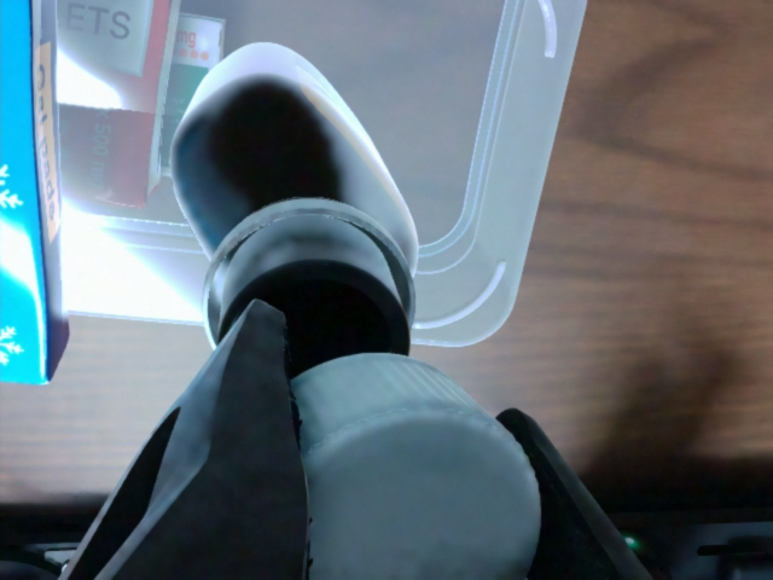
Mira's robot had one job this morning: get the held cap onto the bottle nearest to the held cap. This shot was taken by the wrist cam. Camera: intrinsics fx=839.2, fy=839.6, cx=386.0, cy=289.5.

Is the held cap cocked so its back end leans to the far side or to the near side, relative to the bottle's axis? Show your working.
Leading end at [360, 485]
10 mm back along its center line: [392, 532]
If it were straight, that would be at [371, 546]
The difference has a component of 8.7 px to the near side
At about 8.05 px/mm, that's 8.7 / 8.05 = 1.1 mm
Its back end leans asin(1.1 / 10) = 6° that way, so its leading end points to the far side
So: Near side

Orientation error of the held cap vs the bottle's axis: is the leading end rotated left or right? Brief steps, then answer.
Leading end at [360, 485]
10 mm back along its center line: [392, 532]
If it were straight, that would be at [371, 546]
The difference has a component of 23.2 px right
At about 10.18 px/mm, that's 23.2 / 10.18 = 2.3 mm
Its back end leans asin(2.3 / 10) = 13° that way, so its leading end points left
So: Left

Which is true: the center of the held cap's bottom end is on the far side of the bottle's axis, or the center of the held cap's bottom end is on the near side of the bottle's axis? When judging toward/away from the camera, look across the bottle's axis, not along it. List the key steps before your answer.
Leading end at [360, 485], bottle at [315, 350]
Gap along the axis ≈ 20.3 mm
Pushed straight on, it lands at [344, 391]
Its miss has a component of 44.0 px to the far side
Scale that way ≈ 6.78 px/mm
Offset = 44.0 / 6.78 = 6.5 mm
So: Far side
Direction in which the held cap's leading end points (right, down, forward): [-0.34, -0.25, 0.91]
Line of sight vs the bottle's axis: 28°
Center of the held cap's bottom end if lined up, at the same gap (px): [326, 439]
